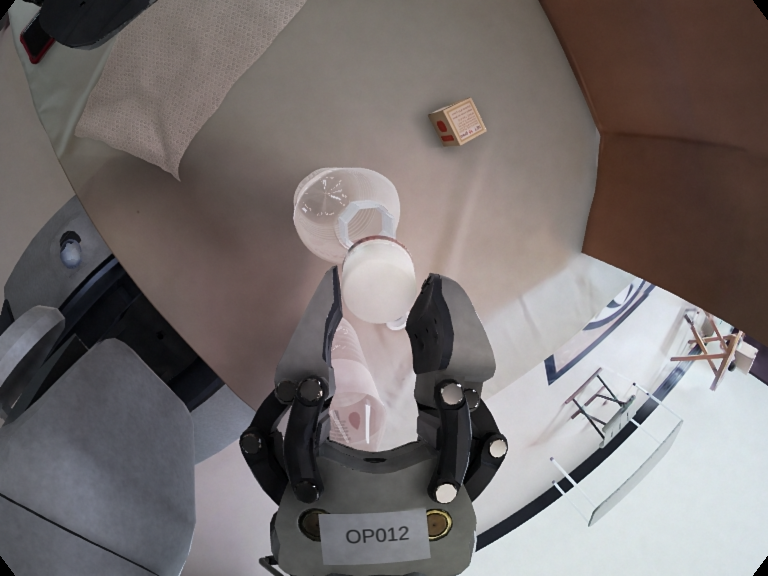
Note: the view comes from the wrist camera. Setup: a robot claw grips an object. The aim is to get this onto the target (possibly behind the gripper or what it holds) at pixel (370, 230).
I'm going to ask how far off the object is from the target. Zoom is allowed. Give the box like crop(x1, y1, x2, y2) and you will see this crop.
crop(270, 190, 450, 370)
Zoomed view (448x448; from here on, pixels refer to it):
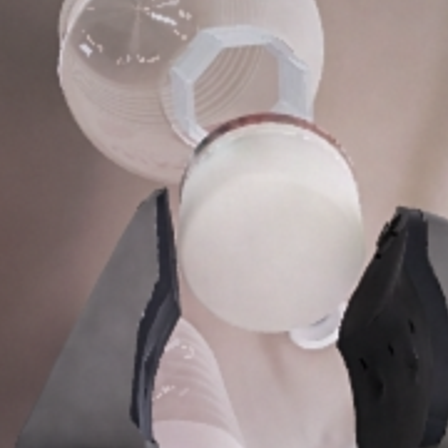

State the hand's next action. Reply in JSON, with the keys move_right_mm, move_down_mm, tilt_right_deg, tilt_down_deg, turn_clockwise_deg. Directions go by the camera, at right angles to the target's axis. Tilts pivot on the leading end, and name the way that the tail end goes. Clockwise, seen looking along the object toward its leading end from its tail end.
{"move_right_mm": -0.6, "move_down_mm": -15.6, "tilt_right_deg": 15, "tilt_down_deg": -8, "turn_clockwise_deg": 0}

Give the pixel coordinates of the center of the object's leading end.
[268, 196]

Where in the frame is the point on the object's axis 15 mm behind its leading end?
[269, 237]

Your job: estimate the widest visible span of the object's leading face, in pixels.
178

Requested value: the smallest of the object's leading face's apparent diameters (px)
158

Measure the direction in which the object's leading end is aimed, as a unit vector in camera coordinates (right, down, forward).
[-0.03, -0.51, 0.86]

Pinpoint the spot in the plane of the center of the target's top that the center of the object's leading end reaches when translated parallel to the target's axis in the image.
[254, 180]

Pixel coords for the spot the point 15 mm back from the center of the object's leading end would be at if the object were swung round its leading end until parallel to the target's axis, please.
[293, 224]

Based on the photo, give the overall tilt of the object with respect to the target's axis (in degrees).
17.2
